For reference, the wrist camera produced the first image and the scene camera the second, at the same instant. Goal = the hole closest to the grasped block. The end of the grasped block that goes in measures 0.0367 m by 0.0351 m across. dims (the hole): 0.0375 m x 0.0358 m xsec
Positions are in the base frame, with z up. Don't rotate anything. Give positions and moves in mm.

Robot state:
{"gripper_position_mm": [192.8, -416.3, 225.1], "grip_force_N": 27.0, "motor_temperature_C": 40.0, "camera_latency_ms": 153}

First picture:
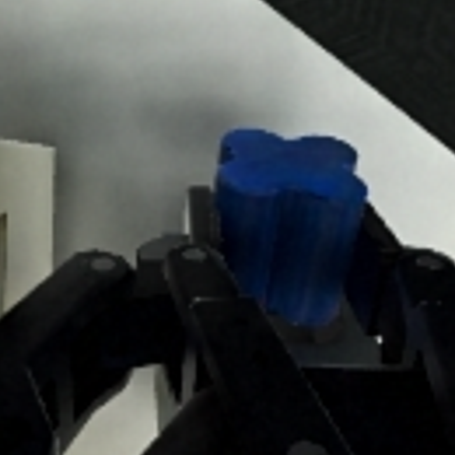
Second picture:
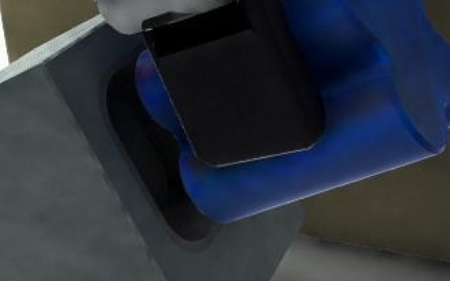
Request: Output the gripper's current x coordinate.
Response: 192.8 mm
